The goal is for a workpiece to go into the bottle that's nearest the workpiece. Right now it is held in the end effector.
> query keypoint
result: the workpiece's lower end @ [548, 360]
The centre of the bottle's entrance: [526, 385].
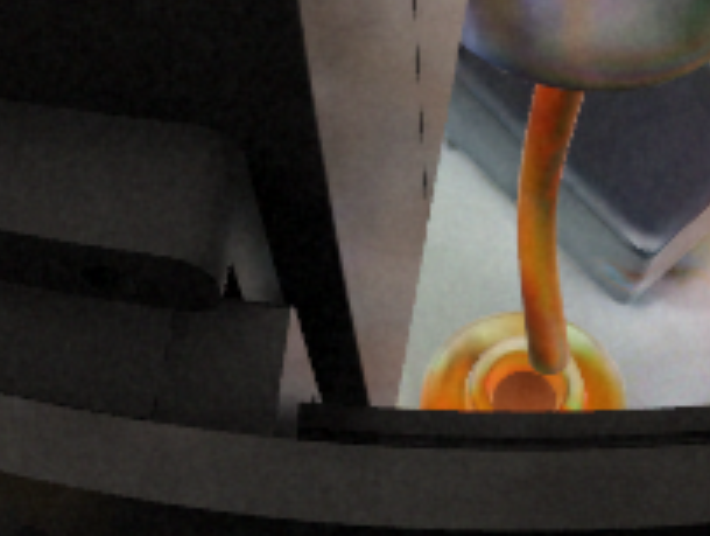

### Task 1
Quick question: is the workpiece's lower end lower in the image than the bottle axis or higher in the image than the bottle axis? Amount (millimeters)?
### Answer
0 mm
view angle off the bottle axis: 11.2 degrees

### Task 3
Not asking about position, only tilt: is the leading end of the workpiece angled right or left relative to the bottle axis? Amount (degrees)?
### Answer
0.0 degrees
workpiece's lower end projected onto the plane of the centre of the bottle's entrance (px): [542, 386]
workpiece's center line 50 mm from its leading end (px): [563, 181]

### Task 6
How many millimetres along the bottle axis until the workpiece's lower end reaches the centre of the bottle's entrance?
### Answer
Unclear from nearly end-on: probably 20 to 43 mm. A side view would help.

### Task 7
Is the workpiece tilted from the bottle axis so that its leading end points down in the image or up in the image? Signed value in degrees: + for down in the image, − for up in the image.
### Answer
17.3

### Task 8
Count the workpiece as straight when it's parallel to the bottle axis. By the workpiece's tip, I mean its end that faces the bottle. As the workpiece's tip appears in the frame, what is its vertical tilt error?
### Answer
Tip tilted down
